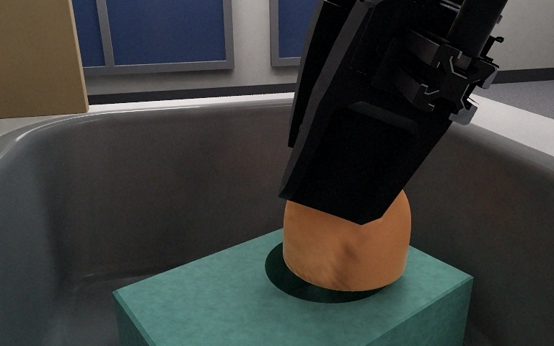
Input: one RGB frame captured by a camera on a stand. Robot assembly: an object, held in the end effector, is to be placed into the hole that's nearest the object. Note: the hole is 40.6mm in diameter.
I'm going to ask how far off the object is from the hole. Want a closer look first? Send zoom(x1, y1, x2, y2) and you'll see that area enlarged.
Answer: zoom(170, 36, 480, 346)
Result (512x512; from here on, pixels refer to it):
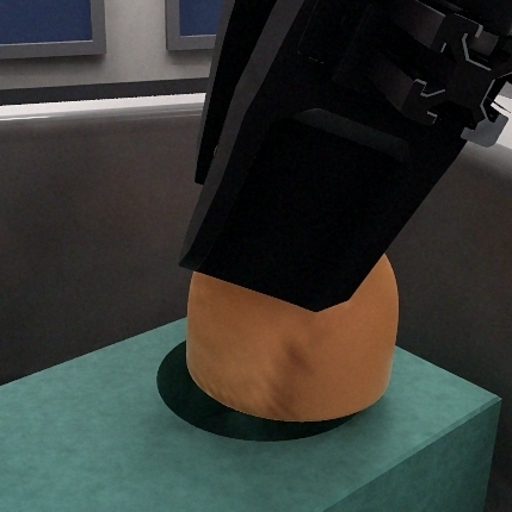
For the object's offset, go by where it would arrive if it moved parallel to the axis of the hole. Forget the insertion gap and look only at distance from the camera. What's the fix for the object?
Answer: Move it away from the camera.
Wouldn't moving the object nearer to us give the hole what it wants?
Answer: No
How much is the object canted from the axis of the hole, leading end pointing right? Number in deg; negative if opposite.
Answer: -3
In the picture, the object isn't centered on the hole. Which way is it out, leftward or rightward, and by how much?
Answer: Rightward, 4 mm
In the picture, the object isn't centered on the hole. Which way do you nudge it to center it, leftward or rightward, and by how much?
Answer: Leftward, 4 mm
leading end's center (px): [284, 363]
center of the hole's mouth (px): [260, 376]
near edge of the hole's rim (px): [256, 441]
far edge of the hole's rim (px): [264, 325]
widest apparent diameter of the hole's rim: 213 px
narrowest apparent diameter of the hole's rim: 116 px
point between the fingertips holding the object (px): [249, 234]
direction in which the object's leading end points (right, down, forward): [-0.03, 0.93, 0.37]
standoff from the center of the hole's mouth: 0.5 cm
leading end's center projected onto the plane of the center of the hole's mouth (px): [283, 385]
